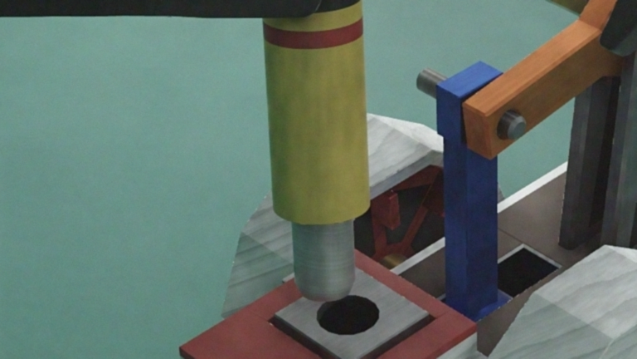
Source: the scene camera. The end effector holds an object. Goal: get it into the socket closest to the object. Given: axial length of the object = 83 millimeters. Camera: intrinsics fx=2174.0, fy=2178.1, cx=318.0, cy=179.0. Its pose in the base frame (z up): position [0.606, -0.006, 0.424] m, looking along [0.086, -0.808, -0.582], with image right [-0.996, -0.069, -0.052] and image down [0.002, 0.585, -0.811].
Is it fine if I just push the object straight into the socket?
No. Swing the object's back end 14° towards the camera, pivoting on its lower end. Shift the object 4.9 mm right and 2.8 mm away from the camera. Then slide it straight in.
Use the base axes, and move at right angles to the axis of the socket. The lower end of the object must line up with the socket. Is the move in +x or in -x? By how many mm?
-x, 4.6 mm
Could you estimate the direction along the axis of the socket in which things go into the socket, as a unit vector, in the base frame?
[0.00, 0.00, -1.00]
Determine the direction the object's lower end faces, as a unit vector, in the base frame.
[-0.01, 0.24, -0.97]
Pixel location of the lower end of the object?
(325, 291)
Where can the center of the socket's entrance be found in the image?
(348, 314)
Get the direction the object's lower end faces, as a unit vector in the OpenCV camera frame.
[0.04, 0.93, 0.37]
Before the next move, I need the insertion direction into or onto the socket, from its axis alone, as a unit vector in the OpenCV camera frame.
[0.05, 0.81, 0.58]
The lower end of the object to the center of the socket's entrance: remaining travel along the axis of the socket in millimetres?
9.7 mm
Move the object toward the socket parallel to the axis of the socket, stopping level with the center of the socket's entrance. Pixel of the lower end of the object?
(327, 323)
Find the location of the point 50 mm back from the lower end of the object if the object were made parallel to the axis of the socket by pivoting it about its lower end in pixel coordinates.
(314, 109)
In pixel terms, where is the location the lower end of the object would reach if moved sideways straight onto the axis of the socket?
(346, 282)
